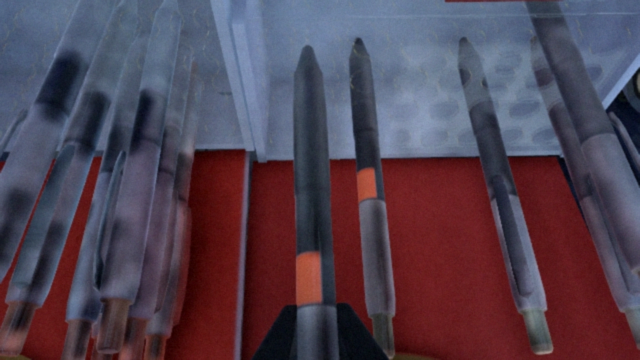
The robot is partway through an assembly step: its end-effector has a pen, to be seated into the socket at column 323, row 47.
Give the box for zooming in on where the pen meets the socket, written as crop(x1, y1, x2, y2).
crop(240, 0, 390, 150)
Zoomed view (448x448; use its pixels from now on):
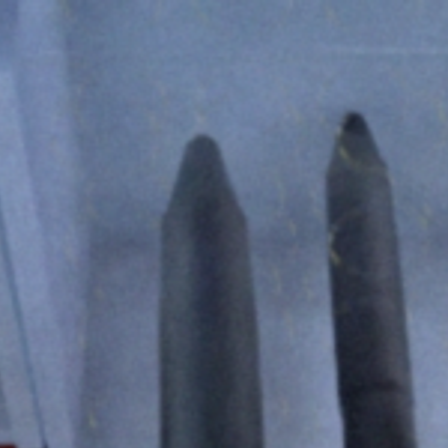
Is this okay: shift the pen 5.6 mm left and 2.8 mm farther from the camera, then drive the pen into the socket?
Not yet. That move goes the wrong way. Swing the pen's tail end 5.4° closer to the camera, pivoting on its leading end. Move the pen 5.6 mm right and 2.8 mm farther from the camera. Then guide it straight in.
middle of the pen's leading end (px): (201, 141)
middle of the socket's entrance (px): (249, 140)
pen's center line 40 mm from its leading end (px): (211, 427)
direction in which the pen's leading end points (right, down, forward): [-0.04, -0.87, 0.49]
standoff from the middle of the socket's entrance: 3.4 mm
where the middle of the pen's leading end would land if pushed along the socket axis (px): (201, 122)
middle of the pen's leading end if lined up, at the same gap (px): (249, 159)
